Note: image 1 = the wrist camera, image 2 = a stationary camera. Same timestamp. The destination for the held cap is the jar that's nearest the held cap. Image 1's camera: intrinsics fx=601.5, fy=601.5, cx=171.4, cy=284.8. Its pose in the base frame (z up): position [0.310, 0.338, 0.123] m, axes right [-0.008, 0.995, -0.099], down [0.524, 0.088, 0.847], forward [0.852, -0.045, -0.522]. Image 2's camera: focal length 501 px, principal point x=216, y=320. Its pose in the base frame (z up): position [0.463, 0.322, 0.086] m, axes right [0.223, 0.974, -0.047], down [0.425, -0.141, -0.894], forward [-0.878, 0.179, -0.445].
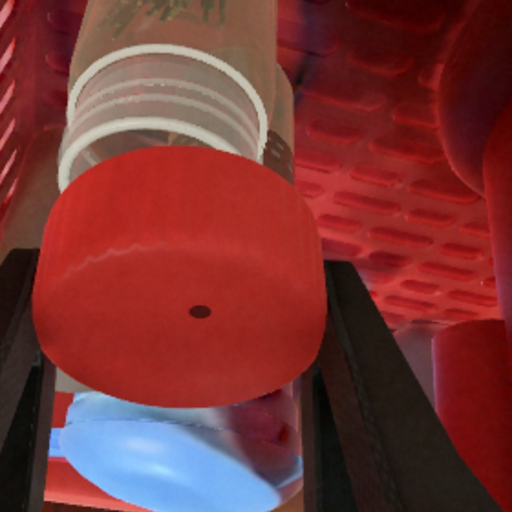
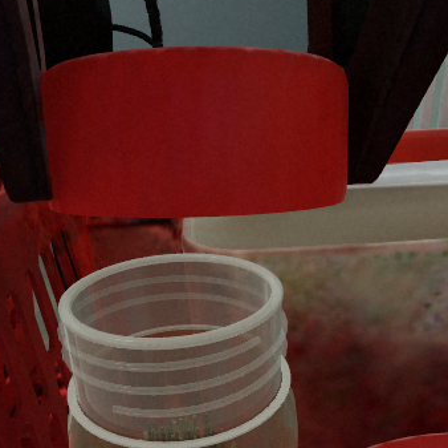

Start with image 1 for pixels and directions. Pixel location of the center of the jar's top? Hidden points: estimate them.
x=156, y=197
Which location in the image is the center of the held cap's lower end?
x=181, y=254
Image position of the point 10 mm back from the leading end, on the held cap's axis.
x=179, y=304
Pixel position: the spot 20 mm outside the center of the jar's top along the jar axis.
x=142, y=297
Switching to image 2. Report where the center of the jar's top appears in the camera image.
x=171, y=288
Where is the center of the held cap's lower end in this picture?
x=198, y=200
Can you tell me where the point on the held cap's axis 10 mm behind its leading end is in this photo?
x=195, y=128
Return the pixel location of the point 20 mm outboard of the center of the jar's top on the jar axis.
x=158, y=153
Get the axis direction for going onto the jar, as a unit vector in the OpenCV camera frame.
[0.05, 0.89, 0.44]
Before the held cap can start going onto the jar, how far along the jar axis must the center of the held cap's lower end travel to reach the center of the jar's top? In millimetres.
12.7 mm
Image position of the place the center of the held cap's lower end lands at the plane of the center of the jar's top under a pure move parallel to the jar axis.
x=203, y=279
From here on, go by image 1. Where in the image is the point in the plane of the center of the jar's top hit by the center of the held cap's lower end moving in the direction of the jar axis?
x=188, y=192
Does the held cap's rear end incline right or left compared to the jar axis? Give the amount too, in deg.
2° right
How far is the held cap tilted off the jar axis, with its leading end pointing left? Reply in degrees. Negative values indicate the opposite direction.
2
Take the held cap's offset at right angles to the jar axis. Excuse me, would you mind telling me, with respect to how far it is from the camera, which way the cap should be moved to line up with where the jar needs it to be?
Farther from the camera
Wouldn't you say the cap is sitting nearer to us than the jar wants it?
Yes
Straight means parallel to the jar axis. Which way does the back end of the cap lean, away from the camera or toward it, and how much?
Toward the camera, 8 degrees.
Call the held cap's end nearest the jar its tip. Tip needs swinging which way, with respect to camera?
Toward the camera.
